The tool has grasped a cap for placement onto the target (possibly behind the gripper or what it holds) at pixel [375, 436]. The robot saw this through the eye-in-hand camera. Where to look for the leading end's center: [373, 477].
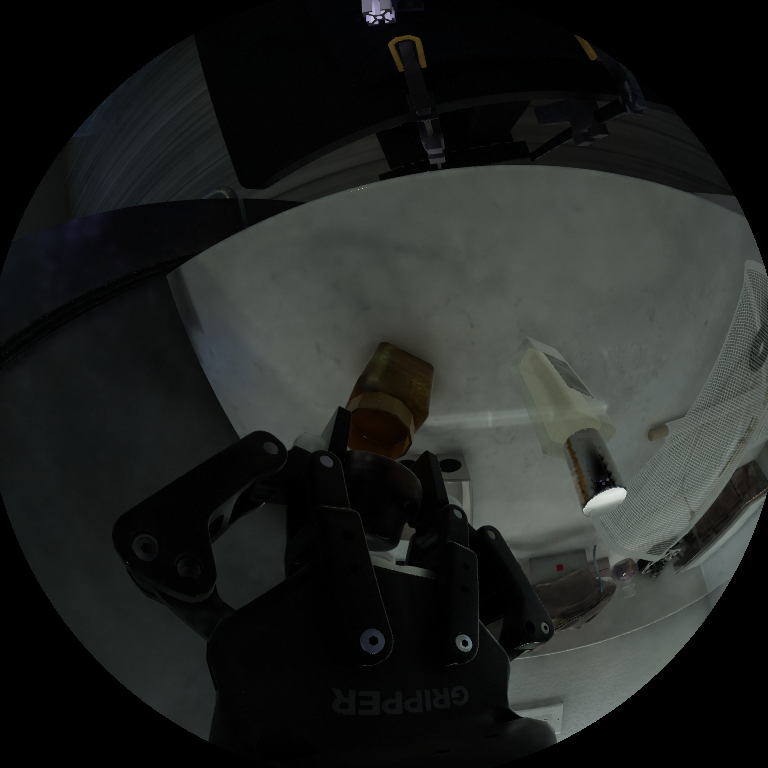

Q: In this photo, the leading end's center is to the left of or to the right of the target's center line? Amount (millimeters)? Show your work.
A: Leading end at [373, 477], target at [375, 436]
Gap along the axis ≈ 24.4 mm
Pushed straight on, it lands at [383, 442]
Its miss has a component of 9.8 px to the right
Scale that way ≈ 1.92 px/mm
Offset = 9.8 / 1.92 = 5.1 mm
So: Right, 5.1 mm
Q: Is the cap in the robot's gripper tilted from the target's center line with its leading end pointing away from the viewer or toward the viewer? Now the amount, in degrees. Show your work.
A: If it were straight, the cap would be seen about 53° from end-on
It's seen about 60° from end-on
Its back end leans 60 - 53 = 7° away from the viewer, so its leading end points toward the viewer
So: Toward, 7°
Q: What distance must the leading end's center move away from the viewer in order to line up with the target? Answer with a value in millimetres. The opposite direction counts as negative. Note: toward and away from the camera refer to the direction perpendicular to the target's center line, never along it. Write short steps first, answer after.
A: Leading end at [373, 477], target at [375, 436]
Gap along the axis ≈ 24.4 mm
Pushed straight on, it lands at [383, 442]
Its miss has a component of 2.4 px away from the viewer
Scale that way ≈ 1.34 px/mm
Offset = 2.4 / 1.34 = 1.8 mm
So: -1.8
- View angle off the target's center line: 45°
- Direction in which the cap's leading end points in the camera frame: [0.22, -0.61, 0.76]
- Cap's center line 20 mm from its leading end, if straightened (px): [363, 513]
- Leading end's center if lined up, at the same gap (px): [363, 472]
